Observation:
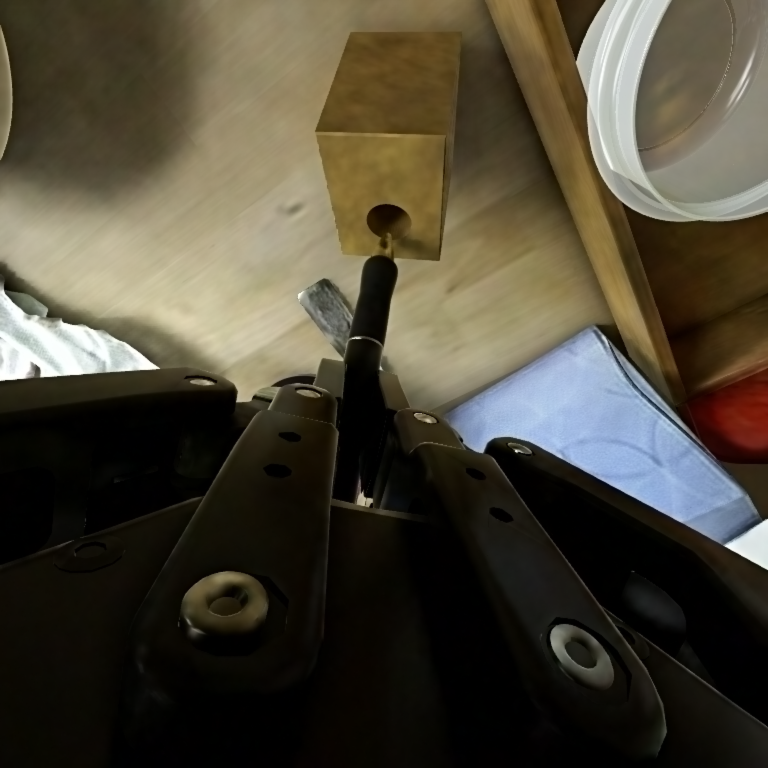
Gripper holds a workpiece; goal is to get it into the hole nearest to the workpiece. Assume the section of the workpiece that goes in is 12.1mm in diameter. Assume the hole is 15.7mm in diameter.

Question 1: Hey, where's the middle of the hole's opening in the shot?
[389, 222]

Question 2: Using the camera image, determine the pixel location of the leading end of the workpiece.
[387, 235]

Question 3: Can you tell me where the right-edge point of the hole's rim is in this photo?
[411, 228]

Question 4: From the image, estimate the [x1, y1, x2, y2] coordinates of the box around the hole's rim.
[366, 204, 411, 239]

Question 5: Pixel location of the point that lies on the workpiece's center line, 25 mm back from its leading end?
[376, 291]

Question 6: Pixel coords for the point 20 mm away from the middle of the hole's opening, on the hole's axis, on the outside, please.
[379, 267]

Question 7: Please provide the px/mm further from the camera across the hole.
2.2

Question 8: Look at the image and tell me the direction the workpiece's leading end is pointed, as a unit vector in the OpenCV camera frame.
[0.15, -0.89, 0.43]

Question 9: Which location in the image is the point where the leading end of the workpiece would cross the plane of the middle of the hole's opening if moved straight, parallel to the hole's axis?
[388, 233]

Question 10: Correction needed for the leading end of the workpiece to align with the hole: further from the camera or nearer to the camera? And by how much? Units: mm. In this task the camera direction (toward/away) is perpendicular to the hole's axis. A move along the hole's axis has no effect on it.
Nearer, 4.9 mm

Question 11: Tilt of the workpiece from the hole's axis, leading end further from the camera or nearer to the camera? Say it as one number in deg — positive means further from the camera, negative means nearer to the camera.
0

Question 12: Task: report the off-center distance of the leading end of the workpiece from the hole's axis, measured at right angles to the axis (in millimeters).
4.9 mm
